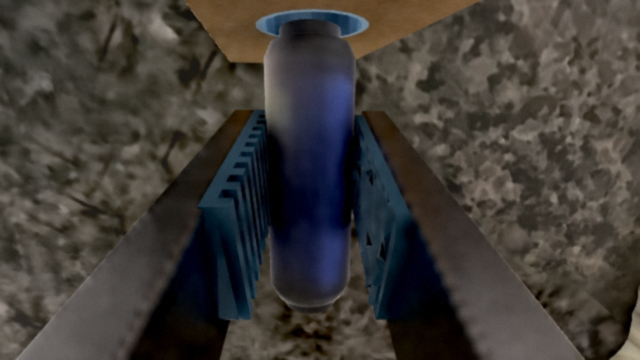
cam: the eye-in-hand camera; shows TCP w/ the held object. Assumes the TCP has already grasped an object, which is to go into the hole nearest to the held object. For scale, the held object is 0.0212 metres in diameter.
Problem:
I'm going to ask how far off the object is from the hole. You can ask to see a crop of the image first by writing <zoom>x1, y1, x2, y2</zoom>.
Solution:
<zoom>160, 0, 520, 360</zoom>
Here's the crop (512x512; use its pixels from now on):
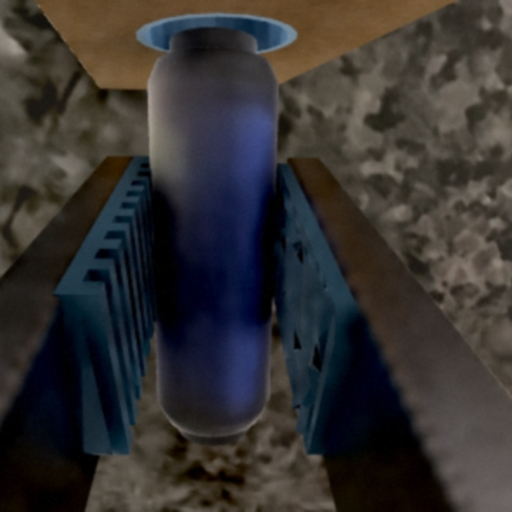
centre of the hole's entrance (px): (216, 39)

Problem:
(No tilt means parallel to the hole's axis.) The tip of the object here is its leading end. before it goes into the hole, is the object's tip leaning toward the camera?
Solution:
no

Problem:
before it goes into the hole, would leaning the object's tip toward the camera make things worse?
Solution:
no
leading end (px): (213, 43)
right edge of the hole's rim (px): (288, 38)
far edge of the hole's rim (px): (216, 55)
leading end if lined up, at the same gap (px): (216, 42)
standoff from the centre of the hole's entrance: 1 mm
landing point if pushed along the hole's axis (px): (213, 39)

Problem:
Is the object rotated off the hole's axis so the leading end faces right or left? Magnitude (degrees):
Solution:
right, 1°

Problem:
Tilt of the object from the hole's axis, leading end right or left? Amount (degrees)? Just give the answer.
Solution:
right, 1°
